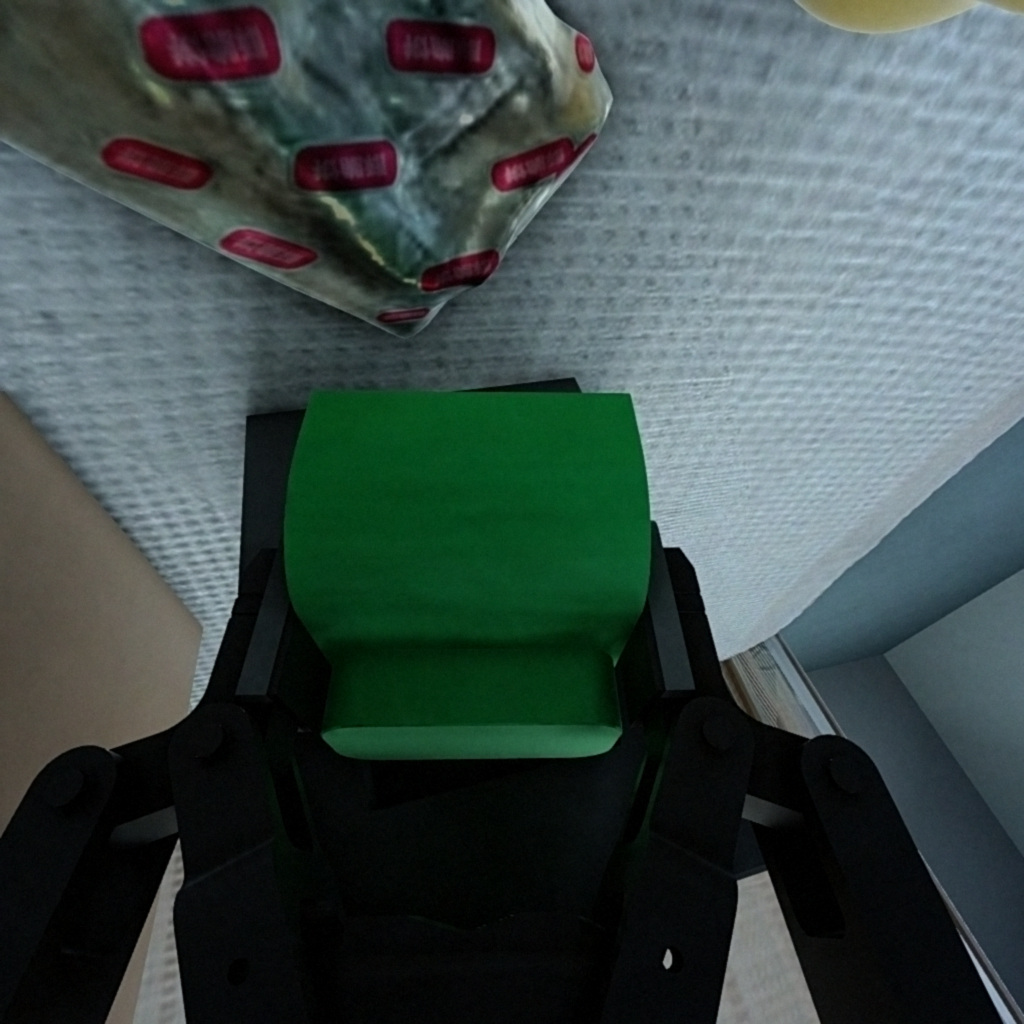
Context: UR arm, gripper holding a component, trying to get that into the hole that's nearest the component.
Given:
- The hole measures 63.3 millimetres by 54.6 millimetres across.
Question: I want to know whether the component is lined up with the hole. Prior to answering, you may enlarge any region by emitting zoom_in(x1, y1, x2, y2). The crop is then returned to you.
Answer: zoom_in(220, 450, 770, 1000)
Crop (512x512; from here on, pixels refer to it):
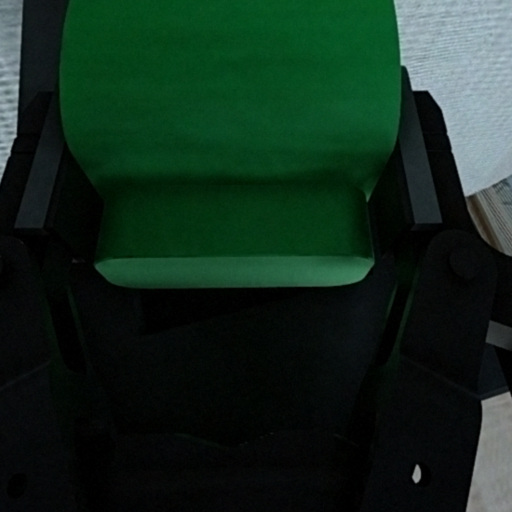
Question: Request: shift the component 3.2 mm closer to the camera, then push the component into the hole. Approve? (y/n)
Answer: No. Tilt the component's back end 2° right, pivoting on its leading end. Roll it 13° counterclockwise, as seen from its back end. Then make that move, and slide it straight in.
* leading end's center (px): x=240, y=184
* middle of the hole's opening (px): x=239, y=202
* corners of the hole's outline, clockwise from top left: x=117, y=139, x=316, y=102, x=377, y=272, x=134, y=338
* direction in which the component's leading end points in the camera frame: [-0.03, 0.59, 0.81]
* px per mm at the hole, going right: 3.5
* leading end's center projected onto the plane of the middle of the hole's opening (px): x=239, y=191
